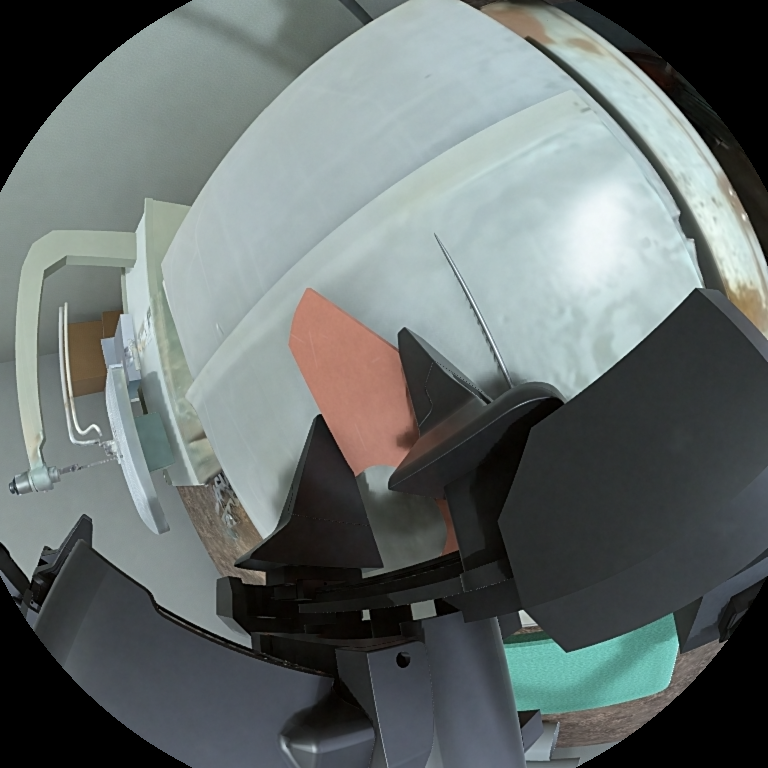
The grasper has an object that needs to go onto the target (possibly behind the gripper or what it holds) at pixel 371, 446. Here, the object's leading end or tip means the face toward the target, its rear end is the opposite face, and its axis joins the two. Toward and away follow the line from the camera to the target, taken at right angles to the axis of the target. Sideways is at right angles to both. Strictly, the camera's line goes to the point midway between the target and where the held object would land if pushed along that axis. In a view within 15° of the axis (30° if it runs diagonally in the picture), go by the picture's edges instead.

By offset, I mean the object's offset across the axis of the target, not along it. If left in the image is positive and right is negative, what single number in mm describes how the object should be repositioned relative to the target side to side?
+27.2 mm

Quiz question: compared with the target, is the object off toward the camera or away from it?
Toward it

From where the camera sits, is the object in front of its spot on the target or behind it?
in front
